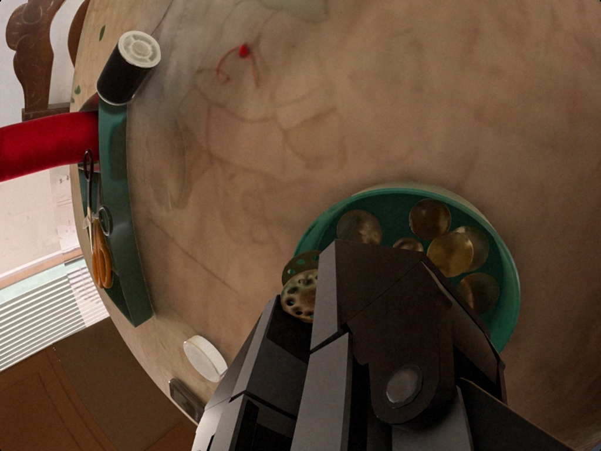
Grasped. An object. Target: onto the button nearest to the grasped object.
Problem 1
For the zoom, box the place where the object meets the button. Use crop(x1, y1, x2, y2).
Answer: crop(280, 160, 450, 330)
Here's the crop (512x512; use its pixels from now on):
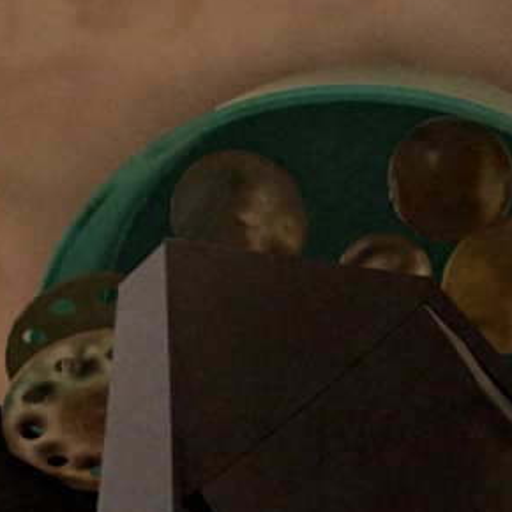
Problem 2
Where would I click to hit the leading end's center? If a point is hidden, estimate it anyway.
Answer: (100, 352)
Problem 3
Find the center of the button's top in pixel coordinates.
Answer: (234, 223)
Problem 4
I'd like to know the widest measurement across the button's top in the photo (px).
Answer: 144 px
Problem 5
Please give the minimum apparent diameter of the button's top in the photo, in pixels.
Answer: 130 px
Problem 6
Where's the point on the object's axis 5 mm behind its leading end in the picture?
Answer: (104, 382)
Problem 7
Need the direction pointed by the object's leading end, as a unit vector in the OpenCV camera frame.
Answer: [-0.03, -0.44, 0.90]
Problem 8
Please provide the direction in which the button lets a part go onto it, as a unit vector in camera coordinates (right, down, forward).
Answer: [0.49, -0.27, 0.83]
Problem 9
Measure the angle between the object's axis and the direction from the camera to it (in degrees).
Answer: 38°
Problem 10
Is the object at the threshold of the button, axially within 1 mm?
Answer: no
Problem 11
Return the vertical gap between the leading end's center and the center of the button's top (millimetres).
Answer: 21.7 mm
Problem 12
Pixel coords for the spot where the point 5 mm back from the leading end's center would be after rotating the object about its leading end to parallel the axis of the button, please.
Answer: (78, 374)
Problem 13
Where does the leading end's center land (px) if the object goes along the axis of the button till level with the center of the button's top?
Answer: (174, 280)
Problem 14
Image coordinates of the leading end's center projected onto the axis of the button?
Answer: (170, 289)
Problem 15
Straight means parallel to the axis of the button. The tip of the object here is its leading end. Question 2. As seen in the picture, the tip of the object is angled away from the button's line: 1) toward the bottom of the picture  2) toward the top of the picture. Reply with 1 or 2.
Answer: 2
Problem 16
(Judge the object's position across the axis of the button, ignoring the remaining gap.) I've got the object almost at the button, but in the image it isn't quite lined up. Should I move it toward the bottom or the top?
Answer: top
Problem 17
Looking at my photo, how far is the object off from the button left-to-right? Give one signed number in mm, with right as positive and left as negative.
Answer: -7.5 mm
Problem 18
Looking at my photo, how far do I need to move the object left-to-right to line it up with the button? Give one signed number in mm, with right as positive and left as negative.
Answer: +7.5 mm
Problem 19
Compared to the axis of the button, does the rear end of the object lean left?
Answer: no
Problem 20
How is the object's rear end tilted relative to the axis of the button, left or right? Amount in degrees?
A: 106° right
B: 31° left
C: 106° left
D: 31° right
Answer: D
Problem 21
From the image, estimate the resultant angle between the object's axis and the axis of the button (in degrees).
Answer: 32°
